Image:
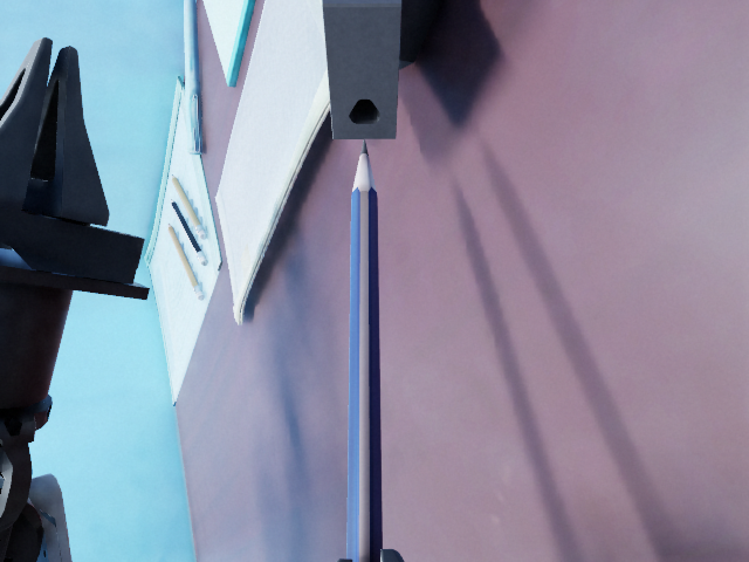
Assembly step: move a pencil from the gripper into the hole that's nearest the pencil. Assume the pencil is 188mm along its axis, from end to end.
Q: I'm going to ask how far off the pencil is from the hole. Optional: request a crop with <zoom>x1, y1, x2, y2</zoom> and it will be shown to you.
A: <zoom>300, 70, 500, 270</zoom>
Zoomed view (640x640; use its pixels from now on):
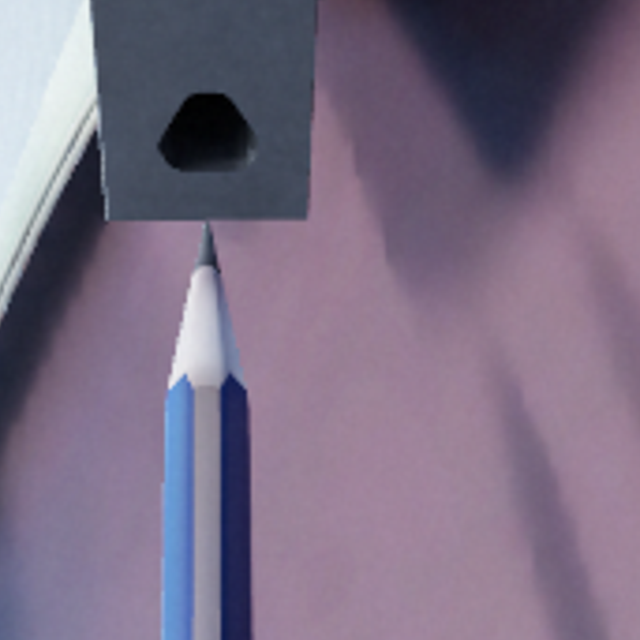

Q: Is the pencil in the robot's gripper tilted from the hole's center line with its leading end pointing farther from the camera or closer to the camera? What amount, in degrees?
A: closer, 7.5 degrees

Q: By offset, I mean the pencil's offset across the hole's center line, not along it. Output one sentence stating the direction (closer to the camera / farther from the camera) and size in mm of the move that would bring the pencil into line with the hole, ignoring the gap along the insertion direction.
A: Move it 5 mm closer to the camera.

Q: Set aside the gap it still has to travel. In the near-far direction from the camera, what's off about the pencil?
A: It's too far from the camera.
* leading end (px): (207, 223)
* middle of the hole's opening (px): (208, 137)
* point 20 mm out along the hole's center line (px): (208, 292)

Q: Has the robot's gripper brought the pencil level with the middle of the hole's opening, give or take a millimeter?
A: no
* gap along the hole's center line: 6 mm
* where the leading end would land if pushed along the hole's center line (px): (207, 178)
